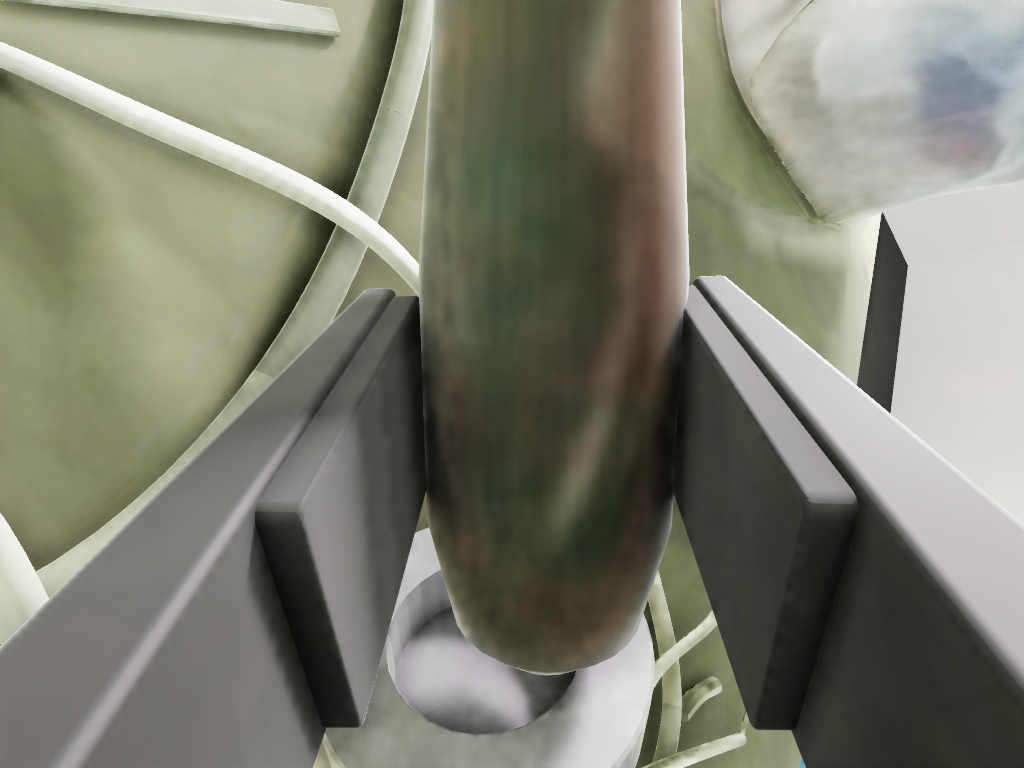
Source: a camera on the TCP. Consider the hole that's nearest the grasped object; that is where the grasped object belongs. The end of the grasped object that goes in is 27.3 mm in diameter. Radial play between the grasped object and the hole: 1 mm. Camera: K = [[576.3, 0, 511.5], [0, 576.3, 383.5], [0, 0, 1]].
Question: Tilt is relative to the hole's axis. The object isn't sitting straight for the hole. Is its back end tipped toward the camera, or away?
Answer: Away
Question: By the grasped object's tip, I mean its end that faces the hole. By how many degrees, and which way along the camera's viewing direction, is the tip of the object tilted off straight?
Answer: 14.6° toward the camera
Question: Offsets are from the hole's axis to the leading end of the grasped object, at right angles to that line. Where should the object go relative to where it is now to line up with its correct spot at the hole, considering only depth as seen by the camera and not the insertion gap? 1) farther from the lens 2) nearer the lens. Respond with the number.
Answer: 1
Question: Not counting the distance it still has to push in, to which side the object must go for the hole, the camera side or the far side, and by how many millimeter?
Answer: To the far side, 3.4 mm.
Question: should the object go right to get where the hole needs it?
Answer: no
